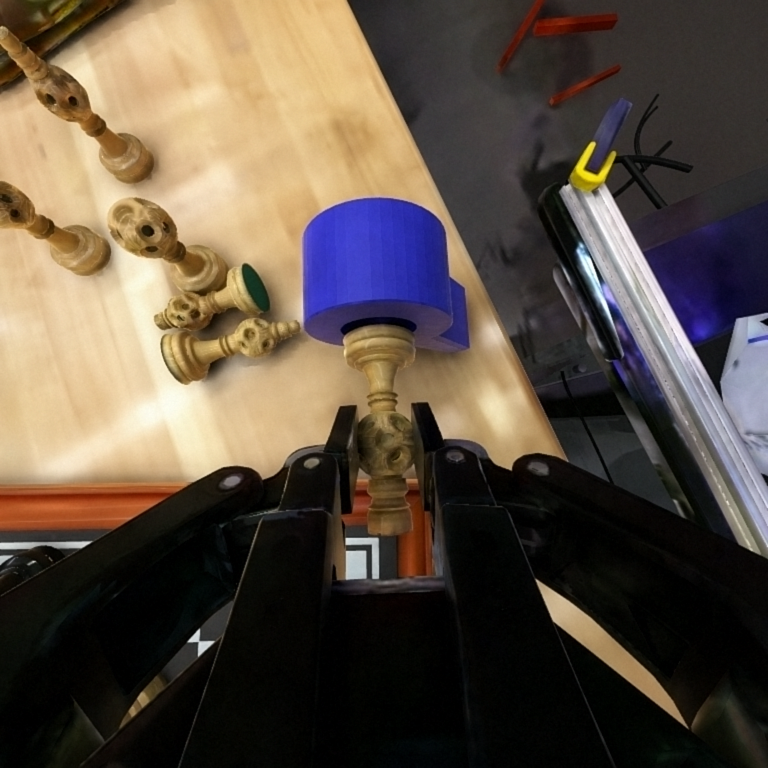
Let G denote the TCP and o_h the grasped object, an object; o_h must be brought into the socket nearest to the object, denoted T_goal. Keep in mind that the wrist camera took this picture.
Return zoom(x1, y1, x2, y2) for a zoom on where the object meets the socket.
zoom(190, 220, 540, 570)
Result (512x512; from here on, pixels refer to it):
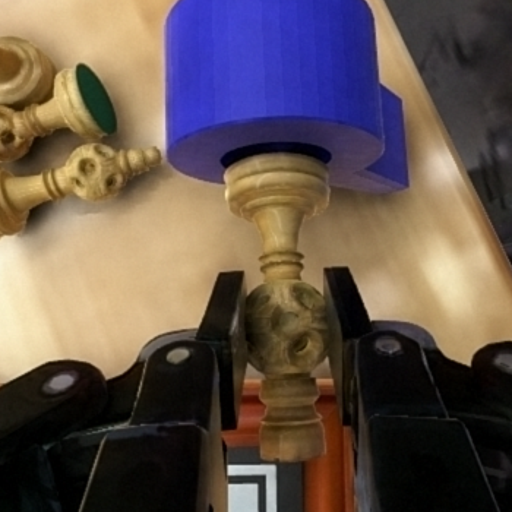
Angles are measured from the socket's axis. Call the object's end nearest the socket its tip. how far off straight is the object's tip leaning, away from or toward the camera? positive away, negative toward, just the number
+9°
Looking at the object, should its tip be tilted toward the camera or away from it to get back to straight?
toward
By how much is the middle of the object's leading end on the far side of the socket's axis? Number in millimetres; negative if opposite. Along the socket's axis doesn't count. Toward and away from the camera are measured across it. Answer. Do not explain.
4.2
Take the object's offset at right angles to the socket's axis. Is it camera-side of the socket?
No.
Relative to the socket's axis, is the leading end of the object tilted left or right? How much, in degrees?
0°
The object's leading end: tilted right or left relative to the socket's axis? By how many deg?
0°
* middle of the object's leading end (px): (276, 177)
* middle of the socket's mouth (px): (276, 161)
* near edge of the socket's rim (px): (275, 141)
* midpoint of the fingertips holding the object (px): (283, 298)
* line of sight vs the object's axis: 66°
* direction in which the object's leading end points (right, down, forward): [-0.05, -0.96, 0.28]
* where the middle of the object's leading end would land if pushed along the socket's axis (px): (276, 165)
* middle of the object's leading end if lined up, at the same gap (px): (276, 173)
